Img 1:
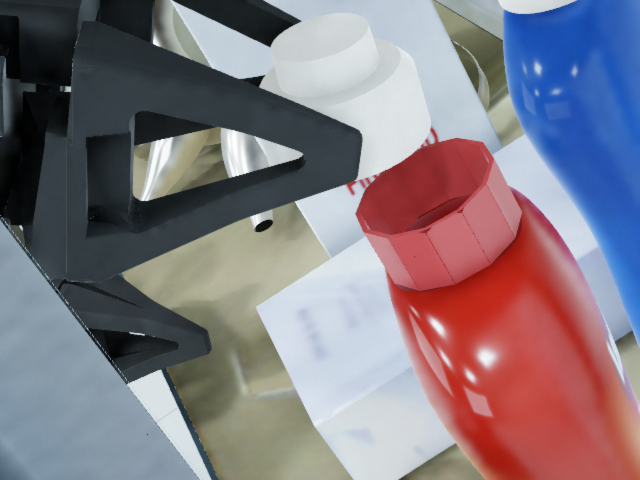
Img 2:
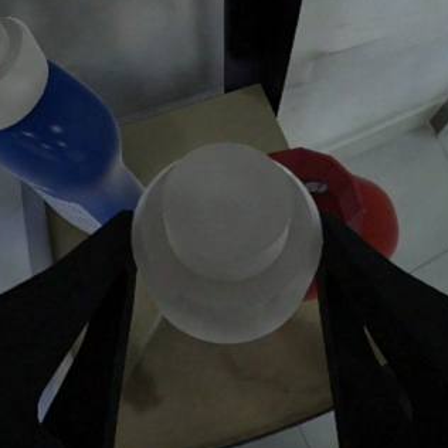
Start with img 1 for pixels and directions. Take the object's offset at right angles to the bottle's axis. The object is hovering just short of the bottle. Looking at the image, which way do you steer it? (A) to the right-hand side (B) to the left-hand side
A

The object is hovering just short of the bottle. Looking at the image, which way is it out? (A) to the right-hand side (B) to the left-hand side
B

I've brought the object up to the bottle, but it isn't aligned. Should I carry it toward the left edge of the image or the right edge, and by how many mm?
The right edge, 11.4 mm

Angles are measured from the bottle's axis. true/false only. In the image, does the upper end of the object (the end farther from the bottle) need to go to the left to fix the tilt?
true

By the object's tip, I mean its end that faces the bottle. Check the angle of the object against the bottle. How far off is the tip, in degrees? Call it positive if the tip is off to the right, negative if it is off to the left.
-12.4°

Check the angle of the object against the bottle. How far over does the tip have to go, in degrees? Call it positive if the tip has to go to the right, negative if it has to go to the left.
+12.4°

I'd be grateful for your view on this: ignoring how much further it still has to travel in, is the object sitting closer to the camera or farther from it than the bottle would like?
farther

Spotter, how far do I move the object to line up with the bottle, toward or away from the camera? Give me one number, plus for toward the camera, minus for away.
+25.3 mm
